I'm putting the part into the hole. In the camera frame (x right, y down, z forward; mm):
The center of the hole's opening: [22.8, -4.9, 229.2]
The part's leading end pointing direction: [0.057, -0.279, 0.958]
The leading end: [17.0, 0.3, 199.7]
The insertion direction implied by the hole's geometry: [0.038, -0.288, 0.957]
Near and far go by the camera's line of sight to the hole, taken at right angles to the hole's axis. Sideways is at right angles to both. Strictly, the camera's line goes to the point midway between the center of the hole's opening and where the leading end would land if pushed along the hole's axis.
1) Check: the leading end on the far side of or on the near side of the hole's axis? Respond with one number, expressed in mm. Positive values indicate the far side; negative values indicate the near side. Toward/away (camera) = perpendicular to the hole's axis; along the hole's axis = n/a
-4

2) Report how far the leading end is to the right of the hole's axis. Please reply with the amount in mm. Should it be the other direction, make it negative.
-4

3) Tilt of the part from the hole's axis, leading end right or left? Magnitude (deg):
right, 1°

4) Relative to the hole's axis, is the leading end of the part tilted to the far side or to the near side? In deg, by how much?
far side, 1°
